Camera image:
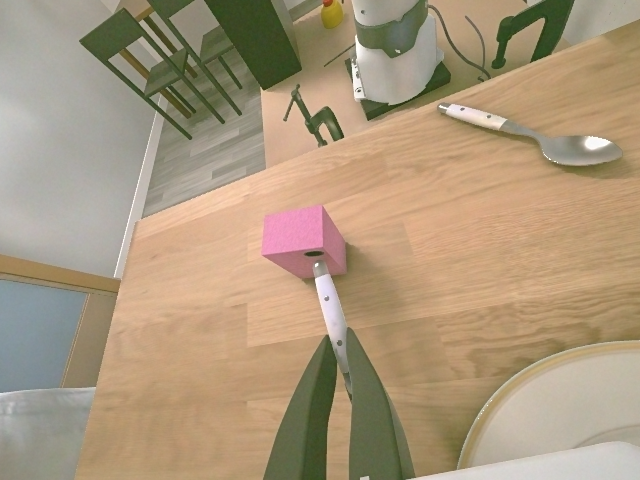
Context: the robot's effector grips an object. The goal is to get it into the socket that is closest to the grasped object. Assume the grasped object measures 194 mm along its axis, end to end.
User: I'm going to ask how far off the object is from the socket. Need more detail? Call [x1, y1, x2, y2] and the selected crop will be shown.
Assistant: [270, 230, 370, 330]
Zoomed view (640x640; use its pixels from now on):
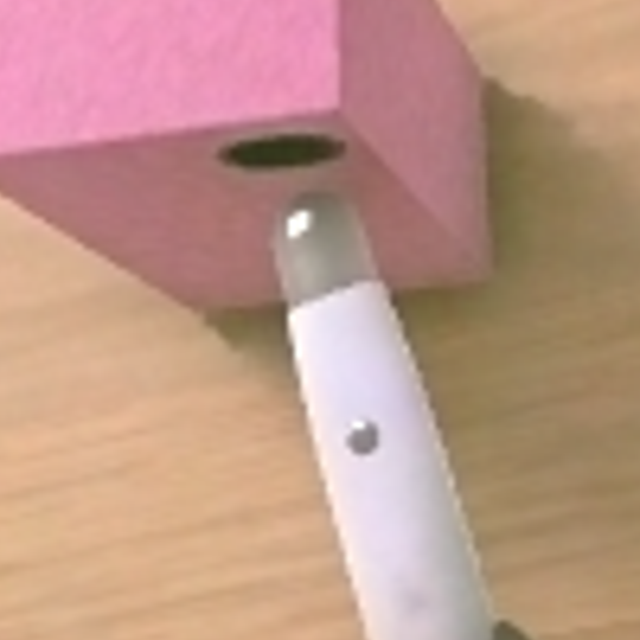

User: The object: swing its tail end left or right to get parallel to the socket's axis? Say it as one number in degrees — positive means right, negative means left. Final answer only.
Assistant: -15.3

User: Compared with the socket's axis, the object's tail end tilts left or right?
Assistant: right

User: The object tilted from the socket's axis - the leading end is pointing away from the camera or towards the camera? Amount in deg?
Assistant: 1.5° away

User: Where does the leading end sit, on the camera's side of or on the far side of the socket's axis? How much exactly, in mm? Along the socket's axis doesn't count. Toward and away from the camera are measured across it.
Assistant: Unclear from this view: probably between 3 mm to the camera's side and 8 mm to the far side. A closer look or another angle would help.
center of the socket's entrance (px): (281, 152)
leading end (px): (304, 193)
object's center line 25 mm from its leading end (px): (358, 374)
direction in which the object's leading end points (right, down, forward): [-0.27, -0.87, 0.41]
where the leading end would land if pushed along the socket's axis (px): (304, 158)
